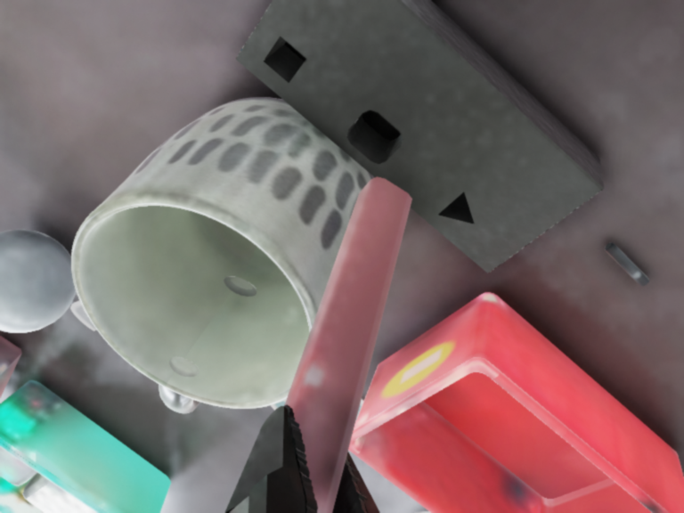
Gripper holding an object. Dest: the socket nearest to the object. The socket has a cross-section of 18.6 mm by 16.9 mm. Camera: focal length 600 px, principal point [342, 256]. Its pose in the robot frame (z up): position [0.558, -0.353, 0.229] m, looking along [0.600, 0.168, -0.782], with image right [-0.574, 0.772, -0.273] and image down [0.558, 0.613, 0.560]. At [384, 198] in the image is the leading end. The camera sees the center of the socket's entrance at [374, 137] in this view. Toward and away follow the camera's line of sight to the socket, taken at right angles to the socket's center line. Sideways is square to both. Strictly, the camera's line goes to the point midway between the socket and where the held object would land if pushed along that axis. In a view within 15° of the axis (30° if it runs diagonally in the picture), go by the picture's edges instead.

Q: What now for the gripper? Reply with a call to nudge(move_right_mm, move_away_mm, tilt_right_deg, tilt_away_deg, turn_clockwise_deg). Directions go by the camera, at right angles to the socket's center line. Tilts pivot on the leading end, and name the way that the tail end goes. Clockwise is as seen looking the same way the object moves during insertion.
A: nudge(-13.2, -5.0, -5, -9, 5)
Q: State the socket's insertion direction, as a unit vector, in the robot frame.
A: [0.00, 0.00, -1.00]
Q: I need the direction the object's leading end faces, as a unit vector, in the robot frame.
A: [-0.12, -0.13, -0.98]
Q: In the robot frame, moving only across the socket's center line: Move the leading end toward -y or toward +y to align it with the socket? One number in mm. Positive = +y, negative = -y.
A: -14.1
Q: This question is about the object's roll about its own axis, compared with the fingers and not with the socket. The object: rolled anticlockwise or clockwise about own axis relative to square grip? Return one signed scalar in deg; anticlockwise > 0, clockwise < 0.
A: 13
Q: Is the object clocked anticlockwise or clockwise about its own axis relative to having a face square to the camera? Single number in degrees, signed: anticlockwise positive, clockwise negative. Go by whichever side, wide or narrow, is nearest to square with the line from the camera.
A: -20
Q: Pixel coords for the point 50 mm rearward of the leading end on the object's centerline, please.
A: [351, 308]
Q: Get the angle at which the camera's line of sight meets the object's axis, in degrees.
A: 41°
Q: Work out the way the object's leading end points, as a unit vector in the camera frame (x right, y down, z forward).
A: [0.24, -0.70, 0.67]
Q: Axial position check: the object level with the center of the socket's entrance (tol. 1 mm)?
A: no
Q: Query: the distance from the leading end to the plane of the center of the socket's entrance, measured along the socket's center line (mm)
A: 27.0 mm
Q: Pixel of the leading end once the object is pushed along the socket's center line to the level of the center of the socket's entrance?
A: [400, 164]
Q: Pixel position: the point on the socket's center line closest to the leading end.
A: [356, 170]
